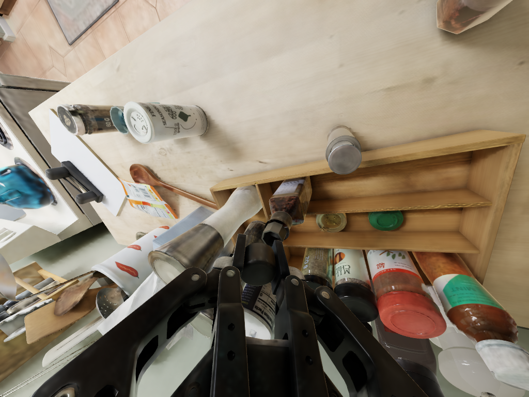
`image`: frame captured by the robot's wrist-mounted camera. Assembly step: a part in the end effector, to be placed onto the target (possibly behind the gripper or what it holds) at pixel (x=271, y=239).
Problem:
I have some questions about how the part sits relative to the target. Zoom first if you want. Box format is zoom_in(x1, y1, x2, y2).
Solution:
zoom_in(220, 220, 320, 320)
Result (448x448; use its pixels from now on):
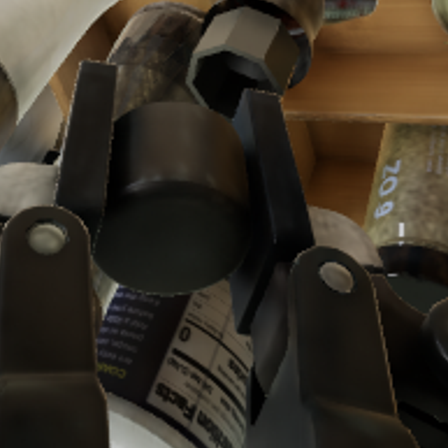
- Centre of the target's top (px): (233, 87)
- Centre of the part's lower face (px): (170, 156)
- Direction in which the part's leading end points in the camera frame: [-0.03, -0.46, 0.89]
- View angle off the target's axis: 45.0°
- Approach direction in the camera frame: [0.36, -0.43, 0.83]
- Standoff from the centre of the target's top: 24.8 mm
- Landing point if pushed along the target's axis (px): (216, 71)
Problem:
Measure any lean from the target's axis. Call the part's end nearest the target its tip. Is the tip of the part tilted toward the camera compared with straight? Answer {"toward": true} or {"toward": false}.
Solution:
{"toward": false}
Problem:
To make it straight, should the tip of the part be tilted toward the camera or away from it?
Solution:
The tip should be tilted 8.2° toward the camera.
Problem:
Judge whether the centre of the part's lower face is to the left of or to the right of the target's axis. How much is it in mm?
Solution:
4.6 mm left
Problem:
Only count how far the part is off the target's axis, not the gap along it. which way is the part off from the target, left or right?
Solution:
left
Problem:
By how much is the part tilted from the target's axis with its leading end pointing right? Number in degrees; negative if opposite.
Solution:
-21.5
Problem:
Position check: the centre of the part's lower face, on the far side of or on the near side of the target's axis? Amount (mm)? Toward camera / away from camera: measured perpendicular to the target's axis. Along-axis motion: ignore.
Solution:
1.7 mm to the near side
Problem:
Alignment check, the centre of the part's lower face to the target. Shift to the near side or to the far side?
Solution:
Far side
